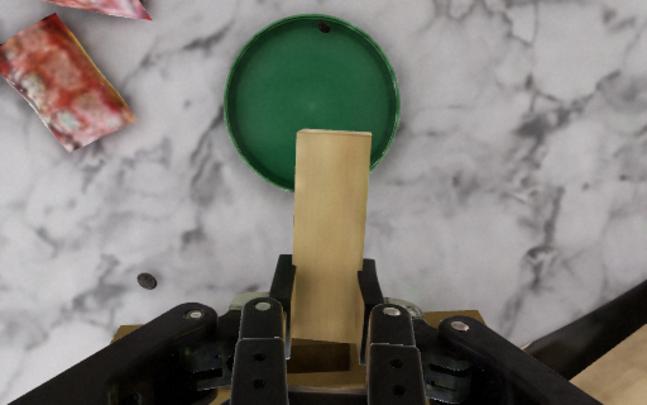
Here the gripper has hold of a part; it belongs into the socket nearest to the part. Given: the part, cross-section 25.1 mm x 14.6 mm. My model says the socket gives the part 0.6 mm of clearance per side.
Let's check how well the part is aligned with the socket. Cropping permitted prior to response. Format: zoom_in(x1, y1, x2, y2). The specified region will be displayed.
zoom_in(220, 70, 540, 390)
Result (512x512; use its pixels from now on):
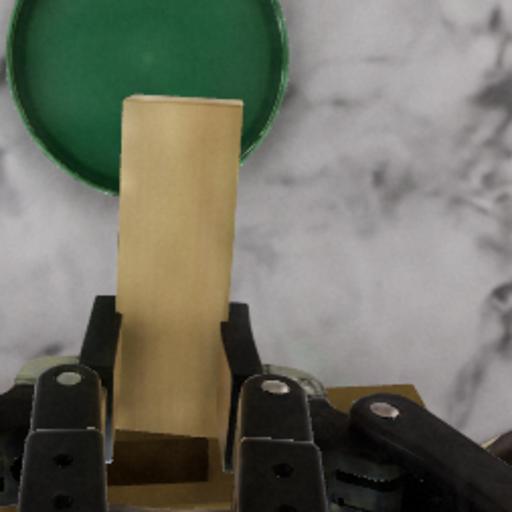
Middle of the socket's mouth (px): (155, 461)
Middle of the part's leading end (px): (168, 419)
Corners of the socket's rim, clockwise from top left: (102, 442), (207, 437), (213, 481), (99, 486)
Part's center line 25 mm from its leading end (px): (173, 320)
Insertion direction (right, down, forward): [0.03, 0.93, 0.38]
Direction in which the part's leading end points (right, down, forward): [-0.05, 0.97, 0.22]
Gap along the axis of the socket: 10 mm
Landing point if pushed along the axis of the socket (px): (169, 453)
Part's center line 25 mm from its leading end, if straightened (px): (165, 328)
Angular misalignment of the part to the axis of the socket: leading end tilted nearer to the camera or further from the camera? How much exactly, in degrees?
Nearer, 9 degrees
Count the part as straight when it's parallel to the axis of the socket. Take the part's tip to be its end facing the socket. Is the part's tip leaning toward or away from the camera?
It's leaning toward the camera.
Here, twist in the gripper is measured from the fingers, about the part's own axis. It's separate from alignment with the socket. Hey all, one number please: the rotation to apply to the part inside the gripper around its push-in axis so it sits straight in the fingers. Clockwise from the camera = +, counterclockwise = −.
-6°
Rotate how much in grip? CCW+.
+6°
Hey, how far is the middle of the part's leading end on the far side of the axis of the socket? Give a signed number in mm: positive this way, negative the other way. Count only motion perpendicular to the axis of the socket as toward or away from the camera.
2
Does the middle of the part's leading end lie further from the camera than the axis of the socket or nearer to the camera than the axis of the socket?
Further
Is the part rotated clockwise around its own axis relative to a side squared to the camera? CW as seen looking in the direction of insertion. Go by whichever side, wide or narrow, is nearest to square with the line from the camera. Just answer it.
Yes
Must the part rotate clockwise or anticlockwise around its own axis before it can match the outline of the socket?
Anticlockwise
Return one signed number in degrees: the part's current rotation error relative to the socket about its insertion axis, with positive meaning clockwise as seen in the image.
8
